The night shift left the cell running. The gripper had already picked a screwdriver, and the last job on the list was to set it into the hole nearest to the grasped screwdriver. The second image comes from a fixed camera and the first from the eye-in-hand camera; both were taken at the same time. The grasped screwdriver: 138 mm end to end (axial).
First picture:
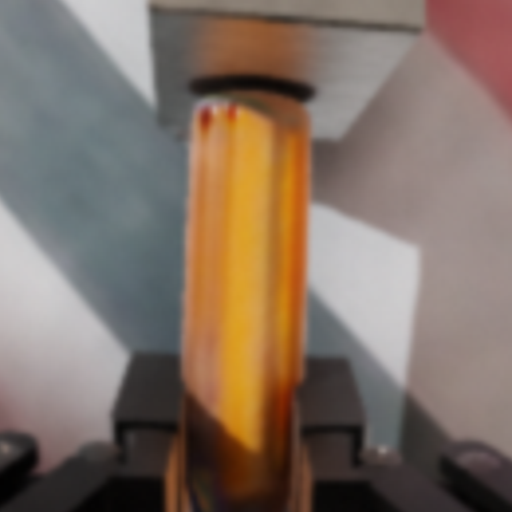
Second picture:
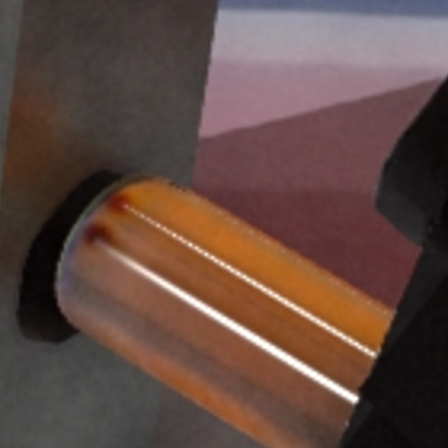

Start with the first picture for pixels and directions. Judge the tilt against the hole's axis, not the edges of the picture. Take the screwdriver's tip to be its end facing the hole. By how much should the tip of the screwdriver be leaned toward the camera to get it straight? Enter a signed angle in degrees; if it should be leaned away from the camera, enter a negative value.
-4°
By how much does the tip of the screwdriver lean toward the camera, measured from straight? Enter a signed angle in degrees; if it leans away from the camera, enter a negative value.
4°
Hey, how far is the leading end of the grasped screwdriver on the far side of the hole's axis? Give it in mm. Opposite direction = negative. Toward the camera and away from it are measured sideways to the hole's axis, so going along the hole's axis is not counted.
-3
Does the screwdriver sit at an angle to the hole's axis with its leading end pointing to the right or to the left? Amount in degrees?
Left, 1°
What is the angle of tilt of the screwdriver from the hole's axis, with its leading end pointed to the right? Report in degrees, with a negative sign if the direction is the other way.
-1
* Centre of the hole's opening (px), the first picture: [252, 90]
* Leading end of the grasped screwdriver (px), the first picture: [252, 92]
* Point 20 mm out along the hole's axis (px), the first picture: [243, 252]
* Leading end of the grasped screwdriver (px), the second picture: [92, 234]
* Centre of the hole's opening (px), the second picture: [80, 257]
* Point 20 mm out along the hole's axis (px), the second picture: [271, 360]
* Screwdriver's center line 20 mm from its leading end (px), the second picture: [284, 350]
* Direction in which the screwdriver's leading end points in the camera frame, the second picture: [-0.83, -0.49, 0.28]
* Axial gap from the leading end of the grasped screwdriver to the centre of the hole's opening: 1 mm
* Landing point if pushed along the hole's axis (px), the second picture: [83, 229]
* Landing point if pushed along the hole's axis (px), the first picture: [253, 85]
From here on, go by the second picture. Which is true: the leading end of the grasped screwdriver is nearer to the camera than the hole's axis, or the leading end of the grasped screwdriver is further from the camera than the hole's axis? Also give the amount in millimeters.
Nearer, 2 mm
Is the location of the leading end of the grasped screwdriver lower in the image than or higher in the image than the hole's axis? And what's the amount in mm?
Higher, 2 mm
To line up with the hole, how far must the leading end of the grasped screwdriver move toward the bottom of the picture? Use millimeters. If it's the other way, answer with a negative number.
+2
